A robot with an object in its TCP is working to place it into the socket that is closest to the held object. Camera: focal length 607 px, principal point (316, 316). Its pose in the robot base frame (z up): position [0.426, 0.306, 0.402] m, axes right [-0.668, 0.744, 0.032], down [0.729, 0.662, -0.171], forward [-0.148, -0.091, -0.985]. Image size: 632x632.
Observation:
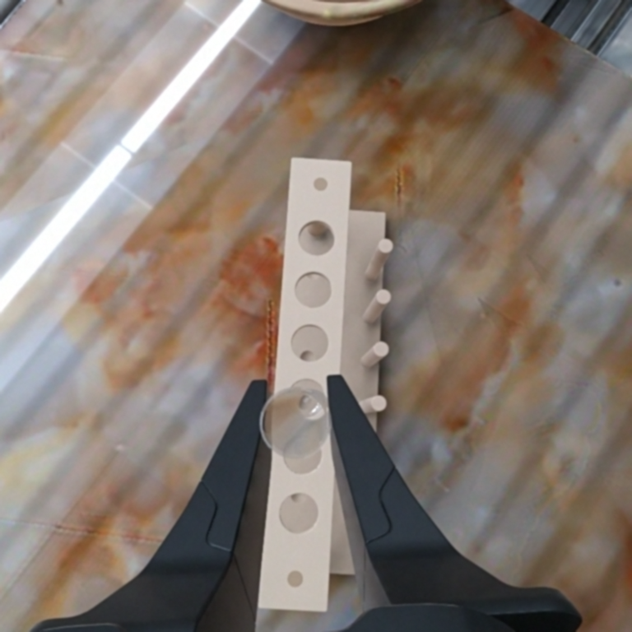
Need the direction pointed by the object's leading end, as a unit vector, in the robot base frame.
[-0.07, 0.01, -1.00]

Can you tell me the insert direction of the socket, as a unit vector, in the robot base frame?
[0.00, 0.00, -1.00]

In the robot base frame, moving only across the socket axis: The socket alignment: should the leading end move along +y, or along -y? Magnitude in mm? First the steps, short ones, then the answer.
Move right ≈ -3.3 mm, along [-0.67, 0.74, 0.00]
Move down in the image ≈ -3.7 mm, along [0.74, 0.67, 0.00]
y: -3.3 × 0.74 + -3.7 × 0.67 = -4.9 mm
So: 4.9 mm -y

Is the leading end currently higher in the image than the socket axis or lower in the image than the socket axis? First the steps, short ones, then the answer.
Leading end at (313, 405), socket at (306, 398)
Gap along the axis ≈ 2.7 mm
Pushed straight in, it lands at (313, 405)
Its miss has a component of 7.2 px down in the image
Scale that way ≈ 1.95 px/mm
Offset = 7.2 / 1.95 = 3.7 mm
So: Lower

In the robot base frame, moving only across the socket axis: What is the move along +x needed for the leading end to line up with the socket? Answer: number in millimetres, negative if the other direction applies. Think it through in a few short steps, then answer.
Move right ≈ -3.3 mm, along [-0.67, 0.74, 0.00]
Move down in the image ≈ -3.7 mm, along [0.74, 0.67, 0.00]
x: -3.3 × -0.67 + -3.7 × 0.74 = -0.5 mm
So: -0.5

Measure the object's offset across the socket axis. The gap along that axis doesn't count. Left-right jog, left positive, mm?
3.3 mm

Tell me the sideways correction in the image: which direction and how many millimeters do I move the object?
Left, 3.3 mm

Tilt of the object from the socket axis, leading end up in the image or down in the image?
Up

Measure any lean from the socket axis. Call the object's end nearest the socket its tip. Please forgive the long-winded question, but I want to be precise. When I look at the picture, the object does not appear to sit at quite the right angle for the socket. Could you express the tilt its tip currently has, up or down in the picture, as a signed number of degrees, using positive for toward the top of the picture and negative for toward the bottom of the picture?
+3°

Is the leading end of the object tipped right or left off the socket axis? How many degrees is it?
3 degrees right

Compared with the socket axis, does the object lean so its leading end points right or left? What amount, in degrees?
3 degrees right
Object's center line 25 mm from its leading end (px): (312, 406)
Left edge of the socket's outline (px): (287, 398)
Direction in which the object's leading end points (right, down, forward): [0.02, 0.12, 0.99]
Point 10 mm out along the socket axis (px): (307, 397)
